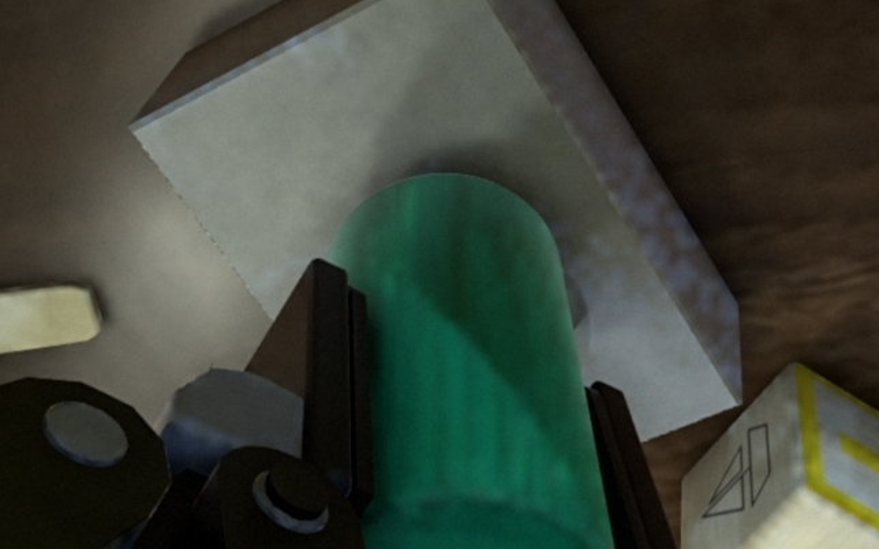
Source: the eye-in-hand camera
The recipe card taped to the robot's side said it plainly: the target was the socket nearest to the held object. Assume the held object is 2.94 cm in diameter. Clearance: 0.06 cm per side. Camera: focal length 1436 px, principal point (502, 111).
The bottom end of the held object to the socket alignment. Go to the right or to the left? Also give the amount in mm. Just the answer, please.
5.8 mm right
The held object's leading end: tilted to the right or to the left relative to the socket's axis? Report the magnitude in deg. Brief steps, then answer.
Leading end at (442, 274)
30 mm back along its center line: (449, 423)
If it were straight, that would be at (398, 427)
The difference has a component of 48.2 px to the right
At about 9.46 px/mm, that's 48.2 / 9.46 = 5.1 mm
Its tail end leans asin(5.1 / 30) = 10° that way, so its leading end points to the left
Answer: 10° left
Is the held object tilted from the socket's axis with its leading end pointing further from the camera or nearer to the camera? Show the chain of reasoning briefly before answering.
Leading end at (442, 274)
30 mm back along its center line: (449, 423)
If it were straight, that would be at (398, 427)
The difference has a component of 13.9 px nearer to the camera
At about 7.47 px/mm, that's 13.9 / 7.47 = 1.9 mm
Its tail end leans asin(1.9 / 30) = 4° that way, so its leading end points further from the camera
Answer: further
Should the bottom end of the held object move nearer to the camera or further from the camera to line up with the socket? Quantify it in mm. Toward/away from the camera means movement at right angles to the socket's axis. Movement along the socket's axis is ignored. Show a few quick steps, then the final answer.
Leading end at (442, 274), socket at (475, 327)
Gap along the axis ≈ 7.6 mm
Pushed straight in, it lands at (452, 243)
Its miss has a component of 75.7 px nearer to the camera
Scale that way ≈ 6.37 px/mm
Offset = 75.7 / 6.37 = 11.9 mm
Answer: 11.9 mm further
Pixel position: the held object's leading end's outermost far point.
(419, 371)
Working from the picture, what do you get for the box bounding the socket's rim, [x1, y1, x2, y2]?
[363, 228, 590, 420]
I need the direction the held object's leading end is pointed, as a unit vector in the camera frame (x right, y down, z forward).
[-0.06, -0.42, 0.91]
